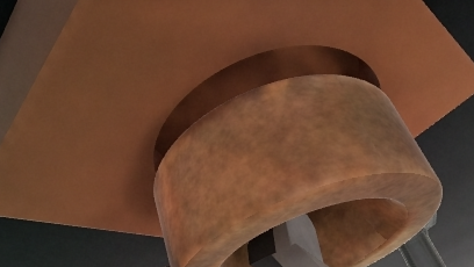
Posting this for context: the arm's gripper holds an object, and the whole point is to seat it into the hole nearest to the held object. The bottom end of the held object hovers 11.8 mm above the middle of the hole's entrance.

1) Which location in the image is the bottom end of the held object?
(276, 167)
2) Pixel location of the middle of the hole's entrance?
(271, 145)
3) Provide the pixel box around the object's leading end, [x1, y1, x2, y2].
[152, 71, 392, 229]
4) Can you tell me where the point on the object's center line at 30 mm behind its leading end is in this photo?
(310, 251)
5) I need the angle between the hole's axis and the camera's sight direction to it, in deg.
54°
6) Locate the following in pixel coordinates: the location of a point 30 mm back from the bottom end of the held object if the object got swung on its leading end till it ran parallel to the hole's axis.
(310, 250)
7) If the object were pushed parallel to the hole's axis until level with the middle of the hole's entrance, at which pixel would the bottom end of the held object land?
(265, 140)
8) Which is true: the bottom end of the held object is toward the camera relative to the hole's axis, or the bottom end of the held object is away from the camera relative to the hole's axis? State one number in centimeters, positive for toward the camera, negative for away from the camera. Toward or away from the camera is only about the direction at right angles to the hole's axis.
+0.43
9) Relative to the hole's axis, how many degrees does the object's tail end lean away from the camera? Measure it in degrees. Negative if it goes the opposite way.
+2
